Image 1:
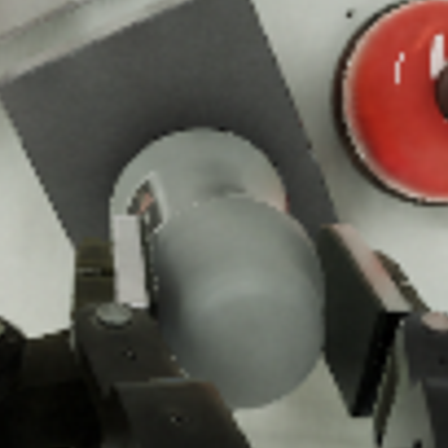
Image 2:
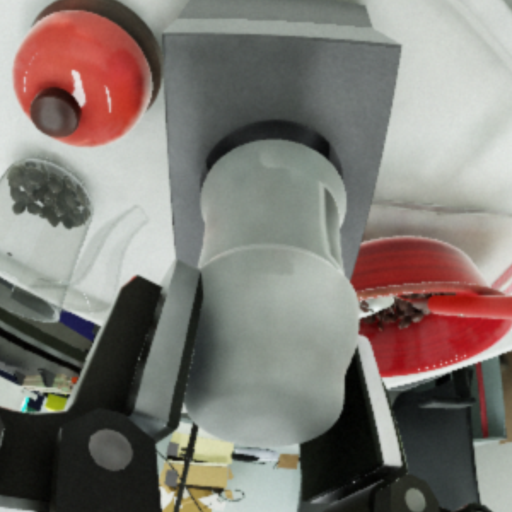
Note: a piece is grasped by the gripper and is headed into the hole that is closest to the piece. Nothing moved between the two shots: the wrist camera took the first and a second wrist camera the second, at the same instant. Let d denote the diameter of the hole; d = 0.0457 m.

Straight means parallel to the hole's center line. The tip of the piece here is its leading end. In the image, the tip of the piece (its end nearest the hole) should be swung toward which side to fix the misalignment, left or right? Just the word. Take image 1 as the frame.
right
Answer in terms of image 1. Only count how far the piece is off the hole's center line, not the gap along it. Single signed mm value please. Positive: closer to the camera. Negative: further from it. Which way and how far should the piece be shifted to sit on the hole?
-2.2
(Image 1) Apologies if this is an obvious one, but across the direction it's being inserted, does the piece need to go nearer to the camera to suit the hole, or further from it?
further
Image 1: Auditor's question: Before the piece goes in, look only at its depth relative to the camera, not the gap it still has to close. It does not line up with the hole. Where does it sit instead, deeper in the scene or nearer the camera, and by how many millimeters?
Nearer the camera, 2.2 mm
